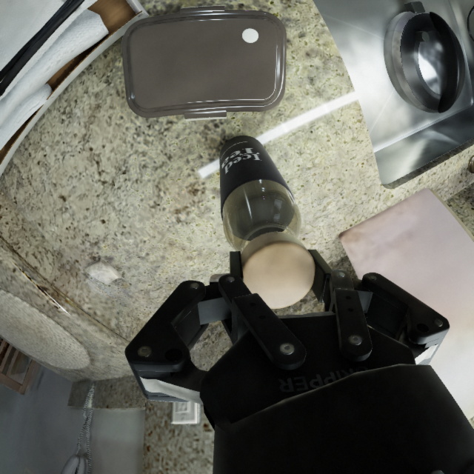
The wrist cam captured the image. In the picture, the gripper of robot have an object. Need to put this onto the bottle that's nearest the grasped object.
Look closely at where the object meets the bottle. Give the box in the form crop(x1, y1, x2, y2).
crop(210, 210, 320, 320)
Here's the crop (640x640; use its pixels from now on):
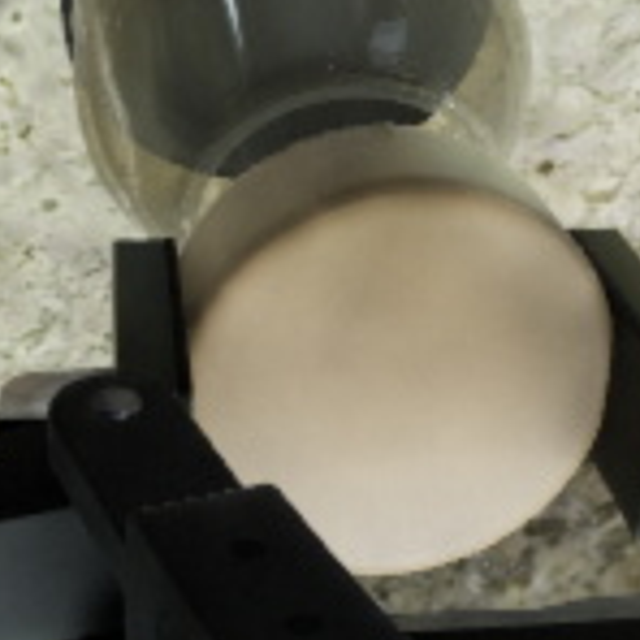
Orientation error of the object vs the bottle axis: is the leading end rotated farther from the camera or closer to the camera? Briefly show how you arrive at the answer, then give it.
Leading end at (369, 313)
20 mm back along its center line: (400, 394)
If it were straight, that would be at (401, 435)
The difference has a component of 33.7 px closer to the camera
At about 5.86 px/mm, that's 33.7 / 5.86 = 5.8 mm
Its back end leans asin(5.8 / 20) = 17° that way, so its leading end points farther from the camera
Final answer: farther
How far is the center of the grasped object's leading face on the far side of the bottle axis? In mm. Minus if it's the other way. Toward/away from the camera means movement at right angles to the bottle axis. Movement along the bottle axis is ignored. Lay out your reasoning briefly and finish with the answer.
Leading end at (369, 313), bottle at (342, 215)
Gap along the axis ≈ 15.9 mm
Pushed straight on, it lands at (346, 230)
Its miss has a component of 15.1 px farther from the camera
Scale that way ≈ 5.8 px/mm
Offset = 15.1 / 5.8 = 2.6 mm
Final answer: 2.6
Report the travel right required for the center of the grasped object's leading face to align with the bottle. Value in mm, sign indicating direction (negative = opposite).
0.0
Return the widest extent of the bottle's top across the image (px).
317
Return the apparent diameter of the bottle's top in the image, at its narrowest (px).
239
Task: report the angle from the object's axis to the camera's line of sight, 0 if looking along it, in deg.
29
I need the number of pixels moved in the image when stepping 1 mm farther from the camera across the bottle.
5.9
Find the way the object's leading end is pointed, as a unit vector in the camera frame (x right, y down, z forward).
[-0.04, -0.34, 0.94]
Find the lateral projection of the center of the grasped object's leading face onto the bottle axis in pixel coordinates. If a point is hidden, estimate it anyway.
(364, 298)
